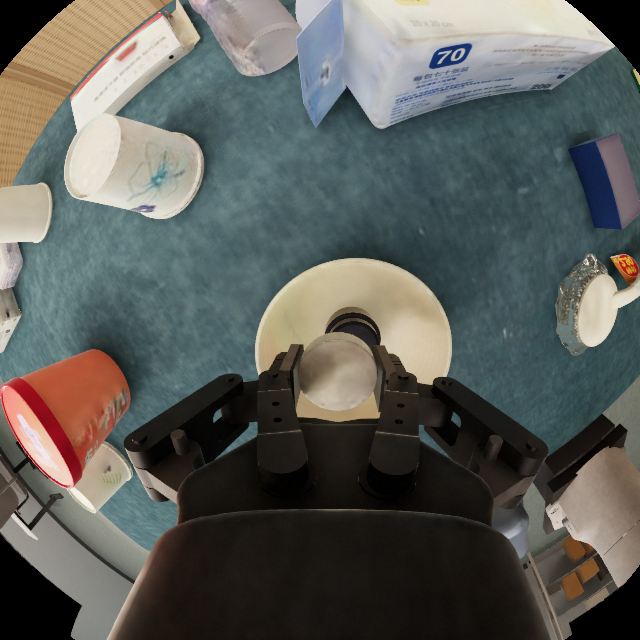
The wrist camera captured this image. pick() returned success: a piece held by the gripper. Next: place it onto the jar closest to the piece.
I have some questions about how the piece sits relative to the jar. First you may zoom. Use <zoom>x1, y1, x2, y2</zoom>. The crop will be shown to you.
<zoom>280, 300, 420, 440</zoom>
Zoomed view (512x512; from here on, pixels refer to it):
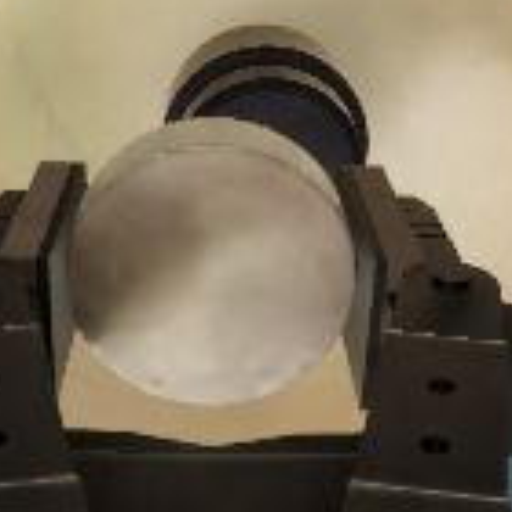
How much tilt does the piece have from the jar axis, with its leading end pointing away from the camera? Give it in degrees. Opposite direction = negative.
+0.9
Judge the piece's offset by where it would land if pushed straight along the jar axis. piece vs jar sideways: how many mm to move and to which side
10 mm, right
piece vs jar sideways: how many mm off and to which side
10 mm, left
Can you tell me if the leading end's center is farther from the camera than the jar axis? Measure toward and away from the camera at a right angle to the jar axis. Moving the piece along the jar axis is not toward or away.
no
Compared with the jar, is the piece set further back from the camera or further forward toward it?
Further forward
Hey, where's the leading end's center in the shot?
(211, 245)
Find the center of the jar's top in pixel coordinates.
(269, 173)
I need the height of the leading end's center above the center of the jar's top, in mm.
34 mm
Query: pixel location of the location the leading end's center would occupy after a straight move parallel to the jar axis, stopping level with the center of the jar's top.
(210, 160)
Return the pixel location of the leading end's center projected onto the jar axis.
(282, 260)
